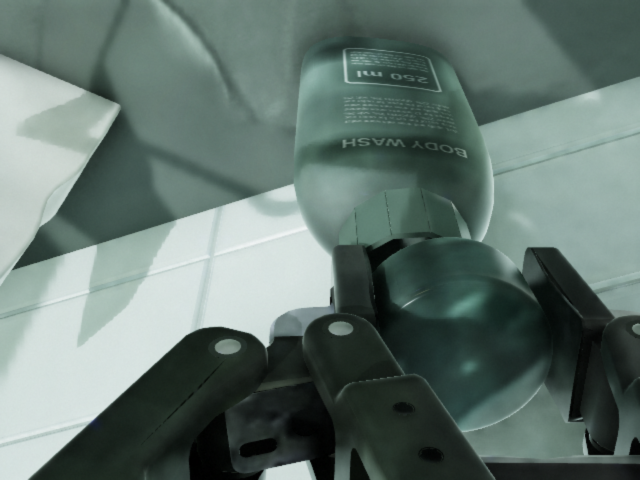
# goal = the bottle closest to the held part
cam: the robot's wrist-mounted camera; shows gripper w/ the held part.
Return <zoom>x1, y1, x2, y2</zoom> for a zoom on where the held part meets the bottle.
<zoom>250, 90, 640, 480</zoom>
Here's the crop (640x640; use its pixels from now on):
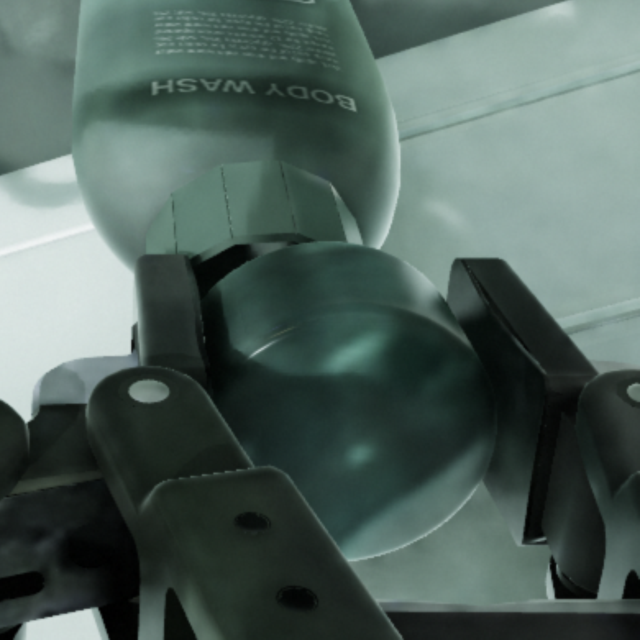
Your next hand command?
Swing the held part's back end 3 degrees to the left and 11 degrees further from the camera, pivoting on its leading end. Move the held part 0.63 cm to the left and 0.19 cm nearer to the camera. Then push it straight on.
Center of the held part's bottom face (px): [316, 356]
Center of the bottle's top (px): [263, 329]
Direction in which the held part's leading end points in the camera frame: [-0.02, -0.38, 0.92]
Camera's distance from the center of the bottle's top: 17.3 cm
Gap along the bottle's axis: 0.57 cm
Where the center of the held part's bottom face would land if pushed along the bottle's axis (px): [310, 330]
